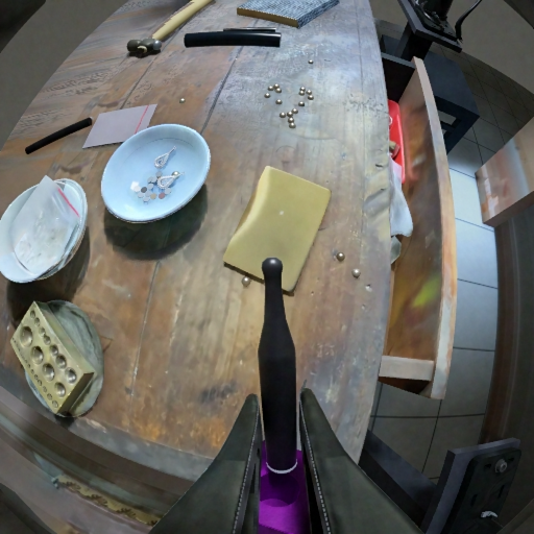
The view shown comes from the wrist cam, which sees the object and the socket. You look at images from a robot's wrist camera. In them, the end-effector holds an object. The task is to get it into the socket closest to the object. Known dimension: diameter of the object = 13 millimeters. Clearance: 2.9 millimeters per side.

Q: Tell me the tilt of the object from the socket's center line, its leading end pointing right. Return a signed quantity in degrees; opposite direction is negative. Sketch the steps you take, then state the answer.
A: Leading end at (282, 465)
50 mm back along its center line: (277, 370)
If it were straight, that would be at (294, 378)
The difference has a component of 18.5 px left
At about 2.98 px/mm, that's 18.5 / 2.98 = 6.2 mm
Its rear end leans asin(6.2 / 50) = 7° that way, so its leading end points right
=> +7

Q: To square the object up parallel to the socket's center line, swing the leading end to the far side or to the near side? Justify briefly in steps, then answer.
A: Leading end at (282, 465)
50 mm back along its center line: (277, 370)
If it were straight, that would be at (294, 378)
The difference has a component of 6.8 px to the far side
At about 1.71 px/mm, that's 6.8 / 1.71 = 4.0 mm
Its rear end leans asin(4.0 / 50) = 5° that way, so its leading end points to the near side
=> Far side

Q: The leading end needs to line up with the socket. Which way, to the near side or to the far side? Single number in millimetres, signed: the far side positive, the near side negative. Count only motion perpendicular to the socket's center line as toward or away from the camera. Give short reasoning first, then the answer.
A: Leading end at (282, 465), socket at (277, 488)
Gap along the axis ≈ 4.7 mm
Pushed straight in, it lands at (281, 470)
Its miss has a component of 18.4 px to the far side
Scale that way ≈ 1.8 px/mm
Offset = 18.4 / 1.8 = 10.2 mm
=> -10.2

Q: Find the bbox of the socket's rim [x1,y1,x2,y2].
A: [254, 471, 300, 507]

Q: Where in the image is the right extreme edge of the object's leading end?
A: (296, 465)

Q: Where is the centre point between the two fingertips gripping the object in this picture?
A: (279, 400)

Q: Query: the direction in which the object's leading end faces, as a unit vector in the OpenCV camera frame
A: [0.06, 0.99, 0.14]

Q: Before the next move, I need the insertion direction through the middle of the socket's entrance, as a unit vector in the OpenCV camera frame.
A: [-0.05, 0.97, 0.24]

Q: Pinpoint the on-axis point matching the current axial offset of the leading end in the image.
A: (278, 483)
